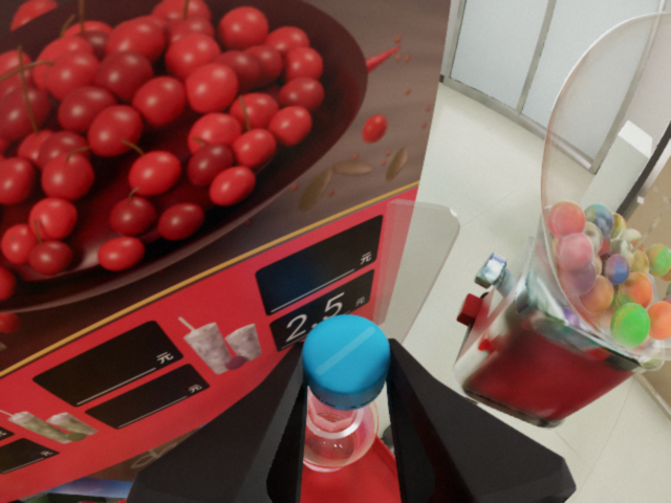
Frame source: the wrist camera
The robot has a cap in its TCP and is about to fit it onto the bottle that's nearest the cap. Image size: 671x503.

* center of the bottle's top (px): [334, 400]
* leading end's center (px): [346, 372]
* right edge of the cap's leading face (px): [385, 371]
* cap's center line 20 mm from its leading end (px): [346, 351]
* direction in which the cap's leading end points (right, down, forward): [0.03, 0.68, 0.74]
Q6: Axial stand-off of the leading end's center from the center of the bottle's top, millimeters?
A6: Can't tell exactly when looking along the axis: about 20 to 36 mm. A side view would help.
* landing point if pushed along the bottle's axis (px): [340, 394]
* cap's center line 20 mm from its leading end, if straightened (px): [351, 352]
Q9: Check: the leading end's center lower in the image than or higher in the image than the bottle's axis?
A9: higher
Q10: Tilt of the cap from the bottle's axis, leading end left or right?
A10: right
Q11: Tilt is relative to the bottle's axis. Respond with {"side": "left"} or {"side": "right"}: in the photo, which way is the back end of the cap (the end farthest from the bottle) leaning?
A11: {"side": "left"}
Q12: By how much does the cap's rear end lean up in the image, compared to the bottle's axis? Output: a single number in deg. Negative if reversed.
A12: 2
